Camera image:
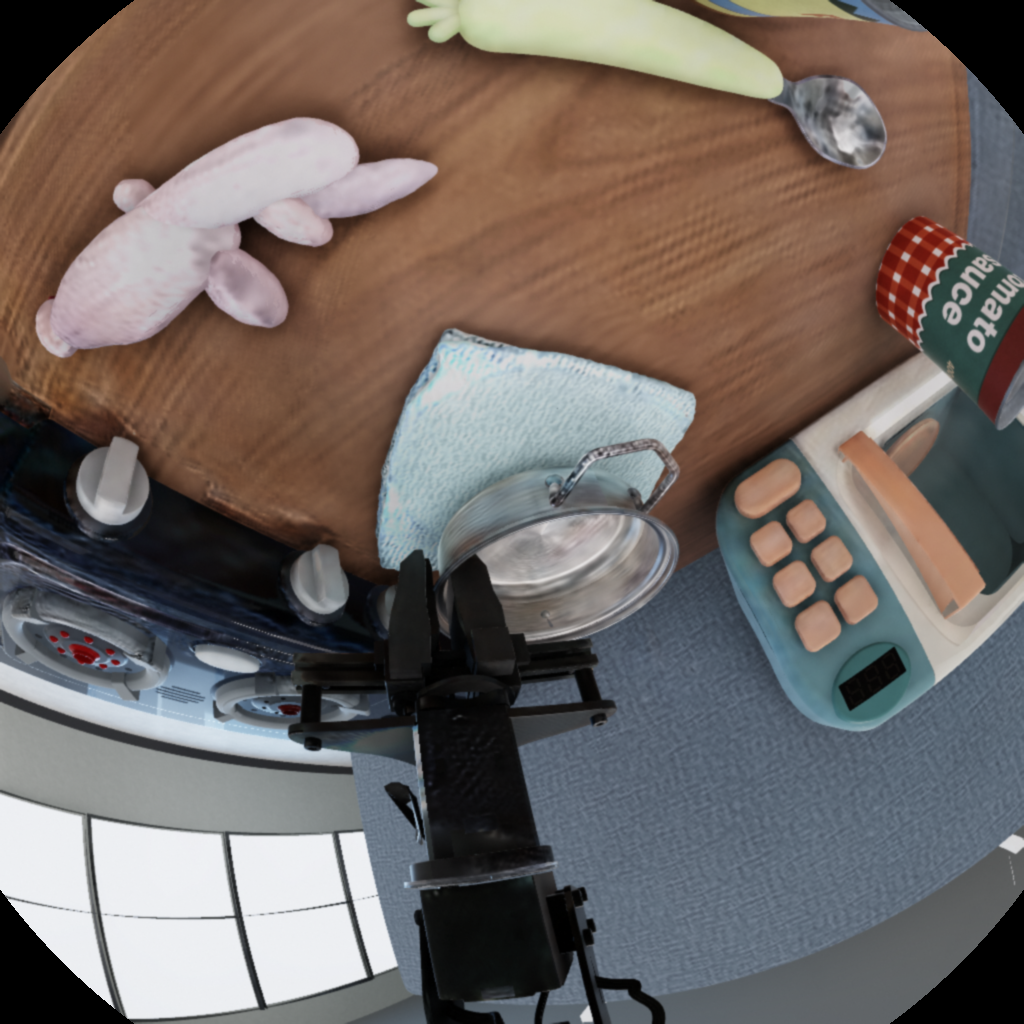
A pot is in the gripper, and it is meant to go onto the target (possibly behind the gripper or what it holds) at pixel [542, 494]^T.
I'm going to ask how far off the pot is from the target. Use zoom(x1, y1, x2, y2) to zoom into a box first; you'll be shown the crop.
zoom(240, 130, 790, 680)
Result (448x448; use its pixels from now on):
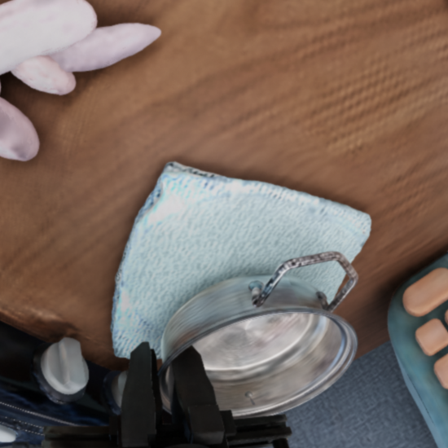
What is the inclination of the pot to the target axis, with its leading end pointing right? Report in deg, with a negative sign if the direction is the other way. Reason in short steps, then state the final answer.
Leading end at (244, 328)
30 mm back along its center line: (259, 376)
If it were straight, that would be at (262, 376)
The difference has a component of 3.2 px left
At about 2.05 px/mm, that's 3.2 / 2.05 = 1.6 mm
Its rear end leans asin(1.6 / 30) = 3° that way, so its leading end points right
So: 3
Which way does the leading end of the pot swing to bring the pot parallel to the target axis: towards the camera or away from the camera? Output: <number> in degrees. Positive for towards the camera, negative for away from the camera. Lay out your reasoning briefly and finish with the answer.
If it were straight, the pot would be seen about 57° from end-on
It's seen about 54° from end-on
Its rear end leans 57 - 54 = 3° towards the camera, so its leading end points away from the camera
So: 3
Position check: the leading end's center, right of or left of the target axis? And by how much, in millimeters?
6.7 mm left
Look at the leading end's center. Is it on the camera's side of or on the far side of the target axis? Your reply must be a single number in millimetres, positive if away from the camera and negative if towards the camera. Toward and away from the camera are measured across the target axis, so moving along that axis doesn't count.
16.1
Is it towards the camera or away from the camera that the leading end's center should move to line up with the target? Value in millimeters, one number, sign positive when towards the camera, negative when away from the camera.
16.1
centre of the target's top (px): (246, 296)
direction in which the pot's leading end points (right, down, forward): [-0.19, -0.75, 0.63]
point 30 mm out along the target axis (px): (265, 344)
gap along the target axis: 7.5 mm
